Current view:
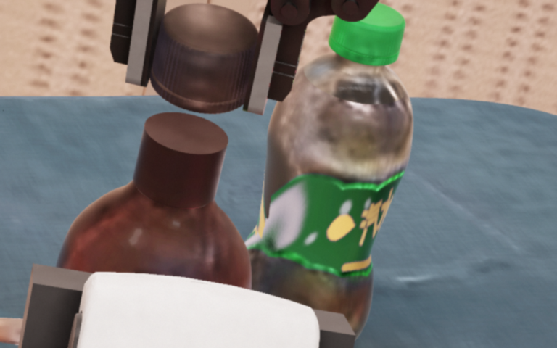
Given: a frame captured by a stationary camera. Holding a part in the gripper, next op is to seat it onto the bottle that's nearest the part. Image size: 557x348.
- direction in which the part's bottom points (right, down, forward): [-0.18, 0.81, 0.55]
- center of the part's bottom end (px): (199, 86)
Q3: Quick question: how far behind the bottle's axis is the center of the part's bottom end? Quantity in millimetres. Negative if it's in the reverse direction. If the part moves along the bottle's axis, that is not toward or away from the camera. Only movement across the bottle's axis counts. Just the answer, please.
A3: 6.9
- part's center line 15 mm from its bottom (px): (207, 47)
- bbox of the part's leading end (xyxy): [149, 59, 249, 114]
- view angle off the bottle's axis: 64°
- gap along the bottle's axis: 13.8 mm
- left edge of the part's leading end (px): (149, 76)
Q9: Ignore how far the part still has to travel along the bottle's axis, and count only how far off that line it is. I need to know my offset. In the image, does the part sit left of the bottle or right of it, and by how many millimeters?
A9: Right of it, 0.9 mm
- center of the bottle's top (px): (186, 132)
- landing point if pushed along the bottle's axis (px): (191, 123)
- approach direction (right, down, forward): [-0.21, 0.87, 0.45]
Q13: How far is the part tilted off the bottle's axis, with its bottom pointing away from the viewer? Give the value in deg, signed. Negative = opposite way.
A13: 7
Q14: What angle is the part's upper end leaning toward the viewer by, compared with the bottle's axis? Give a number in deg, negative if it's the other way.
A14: 7
